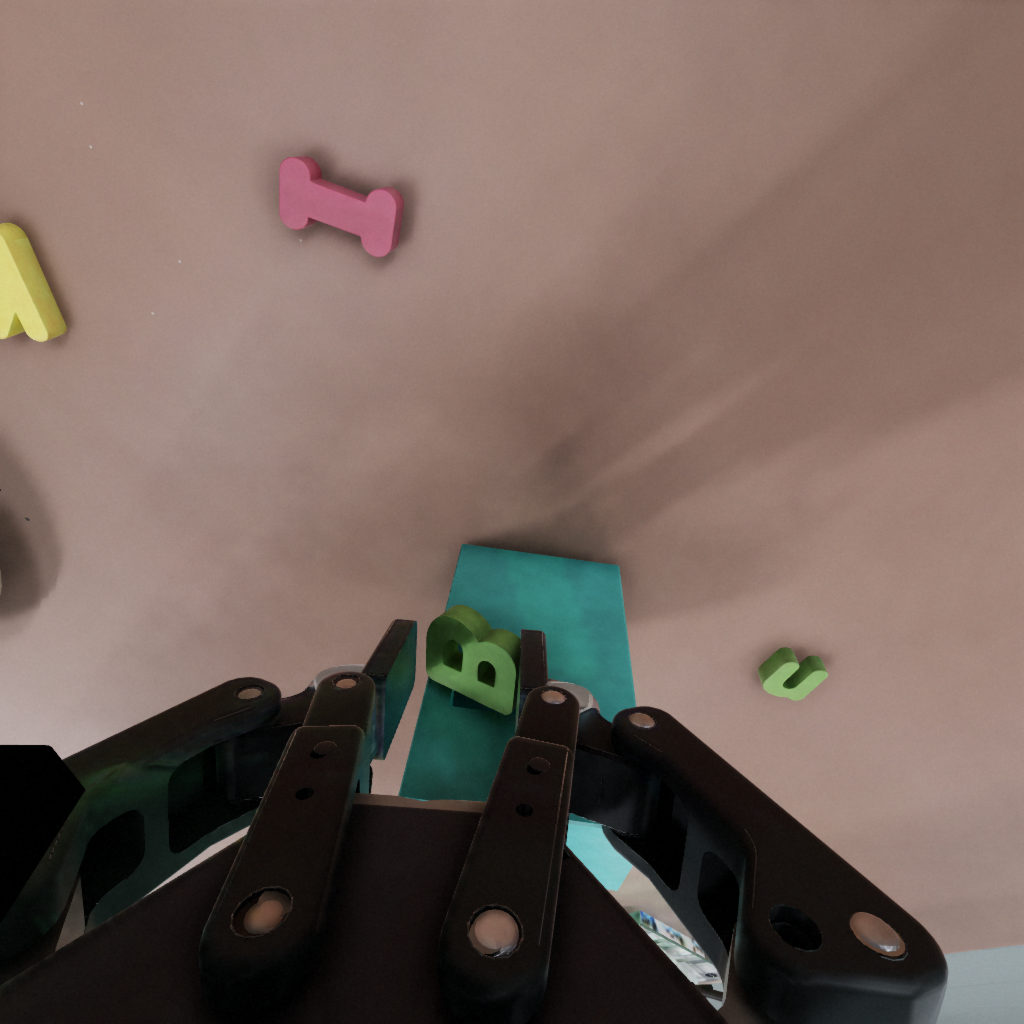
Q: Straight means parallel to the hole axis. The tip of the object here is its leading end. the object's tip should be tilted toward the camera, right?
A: no
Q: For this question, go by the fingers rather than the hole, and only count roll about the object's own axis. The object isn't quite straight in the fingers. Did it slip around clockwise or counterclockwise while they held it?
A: It slipped around clockwise, 27 degrees.
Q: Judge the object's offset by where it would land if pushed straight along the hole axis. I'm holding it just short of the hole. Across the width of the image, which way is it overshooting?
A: To the left.
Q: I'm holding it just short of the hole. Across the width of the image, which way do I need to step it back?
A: To the right.
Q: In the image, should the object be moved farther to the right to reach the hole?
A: Yes
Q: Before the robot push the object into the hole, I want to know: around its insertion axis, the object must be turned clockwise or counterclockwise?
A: Counterclockwise
